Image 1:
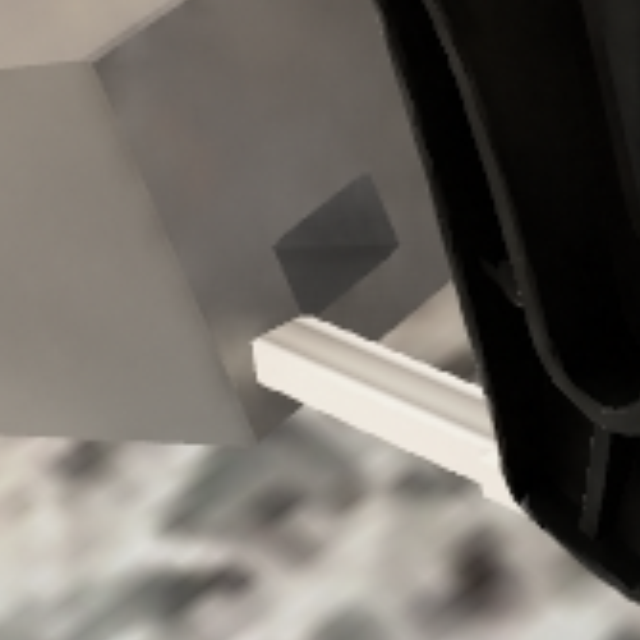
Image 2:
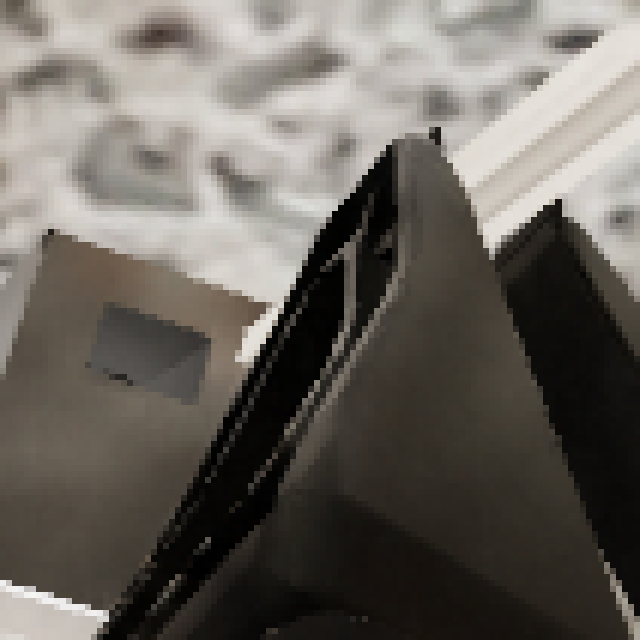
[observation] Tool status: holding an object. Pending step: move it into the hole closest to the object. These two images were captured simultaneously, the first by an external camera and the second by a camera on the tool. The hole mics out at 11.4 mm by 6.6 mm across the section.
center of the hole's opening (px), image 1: (337, 245)
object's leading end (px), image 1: (278, 346)
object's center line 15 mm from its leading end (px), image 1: (425, 410)
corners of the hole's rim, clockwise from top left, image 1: (271, 244), (367, 168), (401, 247), (306, 324)
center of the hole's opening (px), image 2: (150, 353)
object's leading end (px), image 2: (261, 359)
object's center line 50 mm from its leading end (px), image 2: (549, 142)
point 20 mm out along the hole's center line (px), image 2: (202, 315)
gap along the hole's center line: 1.9 mm
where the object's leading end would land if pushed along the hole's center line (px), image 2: (255, 362)
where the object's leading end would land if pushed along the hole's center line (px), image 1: (259, 345)
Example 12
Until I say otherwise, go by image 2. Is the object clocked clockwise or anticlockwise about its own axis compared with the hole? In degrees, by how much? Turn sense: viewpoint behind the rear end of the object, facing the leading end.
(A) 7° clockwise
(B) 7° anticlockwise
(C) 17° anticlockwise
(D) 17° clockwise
A
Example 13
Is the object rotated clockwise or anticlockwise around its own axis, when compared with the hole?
clockwise
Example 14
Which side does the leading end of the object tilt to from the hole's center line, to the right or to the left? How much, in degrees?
left, 12°
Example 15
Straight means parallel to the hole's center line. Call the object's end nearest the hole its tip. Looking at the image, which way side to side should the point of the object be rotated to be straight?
Right
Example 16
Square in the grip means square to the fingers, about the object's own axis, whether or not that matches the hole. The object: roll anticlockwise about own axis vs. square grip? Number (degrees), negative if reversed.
1
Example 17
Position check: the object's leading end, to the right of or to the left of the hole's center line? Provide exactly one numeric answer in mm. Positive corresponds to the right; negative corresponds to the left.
10.7
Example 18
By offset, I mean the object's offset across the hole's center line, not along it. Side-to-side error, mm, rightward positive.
10.7 mm
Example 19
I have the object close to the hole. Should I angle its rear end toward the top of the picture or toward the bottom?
Bottom
